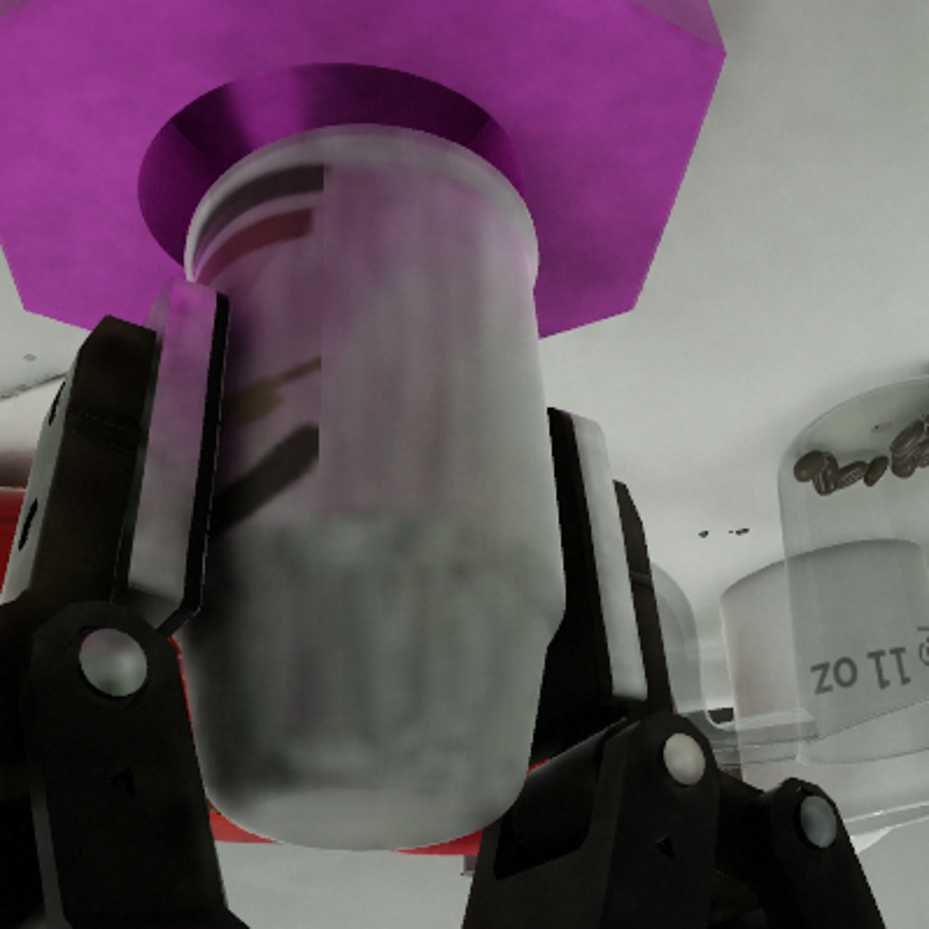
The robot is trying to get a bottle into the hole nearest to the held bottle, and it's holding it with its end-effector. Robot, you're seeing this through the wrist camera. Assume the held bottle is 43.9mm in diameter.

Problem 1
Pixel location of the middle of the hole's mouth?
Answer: (331, 203)
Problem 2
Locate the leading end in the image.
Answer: (361, 257)
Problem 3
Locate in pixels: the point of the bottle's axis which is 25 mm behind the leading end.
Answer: (362, 416)
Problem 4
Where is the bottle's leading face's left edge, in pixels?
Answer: (187, 258)
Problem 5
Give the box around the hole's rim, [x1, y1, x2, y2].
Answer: [138, 63, 523, 310]
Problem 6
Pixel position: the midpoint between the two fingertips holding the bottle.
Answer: (354, 392)
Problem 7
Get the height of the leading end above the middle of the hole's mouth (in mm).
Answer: 5.3
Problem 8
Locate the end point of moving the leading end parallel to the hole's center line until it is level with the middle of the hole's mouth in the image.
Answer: (360, 224)
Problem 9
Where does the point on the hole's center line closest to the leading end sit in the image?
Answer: (331, 236)
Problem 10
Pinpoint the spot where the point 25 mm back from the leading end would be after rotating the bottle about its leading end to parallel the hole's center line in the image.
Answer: (365, 434)
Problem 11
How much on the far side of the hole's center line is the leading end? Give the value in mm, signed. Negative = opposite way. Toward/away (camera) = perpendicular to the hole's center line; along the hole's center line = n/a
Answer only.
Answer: 4.4
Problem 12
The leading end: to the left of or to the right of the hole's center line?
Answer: Right
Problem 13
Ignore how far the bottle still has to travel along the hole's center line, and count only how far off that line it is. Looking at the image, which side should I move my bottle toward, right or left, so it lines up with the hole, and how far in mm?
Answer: Left, 3.7 mm
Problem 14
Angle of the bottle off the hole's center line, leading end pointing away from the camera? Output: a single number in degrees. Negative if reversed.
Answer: 9
